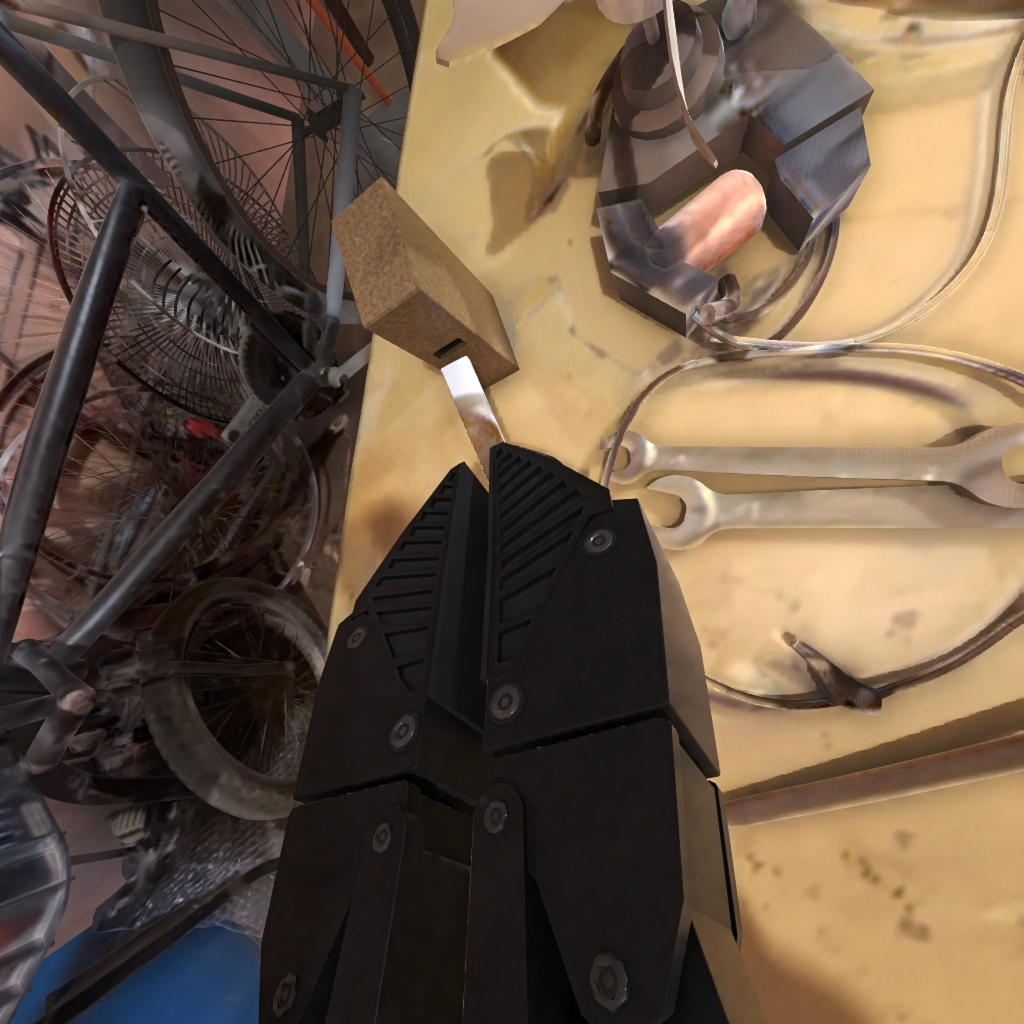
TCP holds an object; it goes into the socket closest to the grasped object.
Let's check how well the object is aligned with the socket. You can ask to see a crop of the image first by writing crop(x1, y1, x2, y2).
crop(340, 280, 540, 480)
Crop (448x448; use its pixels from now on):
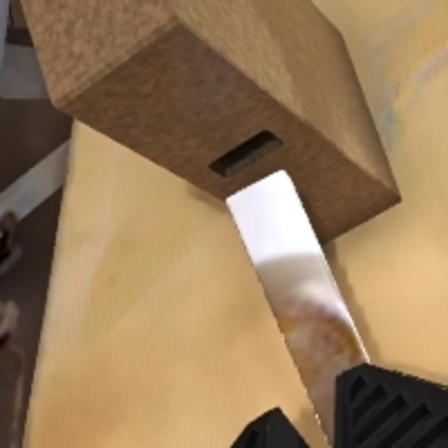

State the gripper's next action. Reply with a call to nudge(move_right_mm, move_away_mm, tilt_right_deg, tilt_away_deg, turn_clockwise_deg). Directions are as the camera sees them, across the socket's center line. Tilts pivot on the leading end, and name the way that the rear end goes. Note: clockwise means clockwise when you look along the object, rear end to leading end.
nudge(0.0, 2.4, -4, 0, -13)

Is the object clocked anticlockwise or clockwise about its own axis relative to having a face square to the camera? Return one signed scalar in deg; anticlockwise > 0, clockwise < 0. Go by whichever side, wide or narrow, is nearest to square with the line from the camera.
8
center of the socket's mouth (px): (245, 154)
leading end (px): (258, 190)
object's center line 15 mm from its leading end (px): (298, 283)
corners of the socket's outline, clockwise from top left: (205, 166), (265, 128), (286, 143), (227, 179)
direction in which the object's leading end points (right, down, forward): [-0.39, -0.91, 0.13]
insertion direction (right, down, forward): [-0.32, -0.94, 0.14]
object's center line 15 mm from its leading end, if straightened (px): (290, 286)
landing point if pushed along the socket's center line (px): (242, 145)
